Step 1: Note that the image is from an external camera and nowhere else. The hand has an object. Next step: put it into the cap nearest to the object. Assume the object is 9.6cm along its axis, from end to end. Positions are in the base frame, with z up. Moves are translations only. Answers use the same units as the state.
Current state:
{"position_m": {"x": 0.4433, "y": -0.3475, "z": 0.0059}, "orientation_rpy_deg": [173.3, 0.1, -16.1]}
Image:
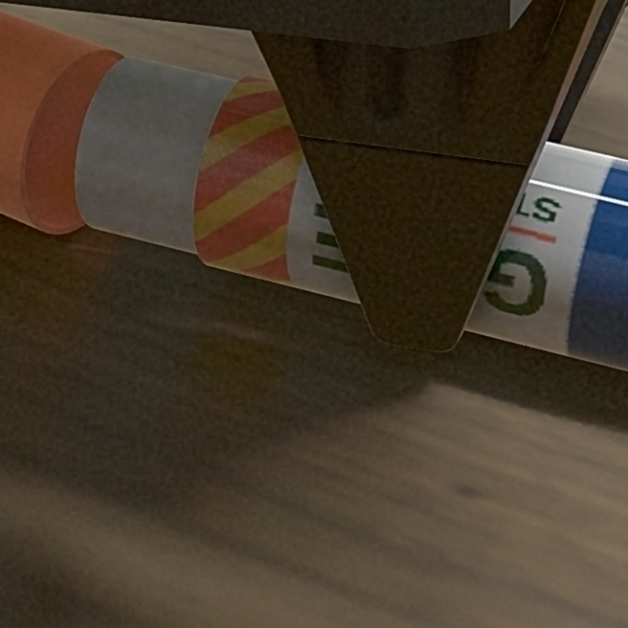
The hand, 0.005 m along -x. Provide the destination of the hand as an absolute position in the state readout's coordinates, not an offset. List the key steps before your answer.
Now at {"x": 0.4433, "y": -0.3475, "z": 0.0059}
Move by {"x": -0.0050, "y": 0.0000, "z": 0.0000}
x: 0.4433 - 0.0050 = 0.4383
y: -0.3475 + 0.0000 = -0.3475
z: 0.0059 + 0.0000 = 0.0059
=> {"x": 0.4383, "y": -0.3475, "z": 0.0059}
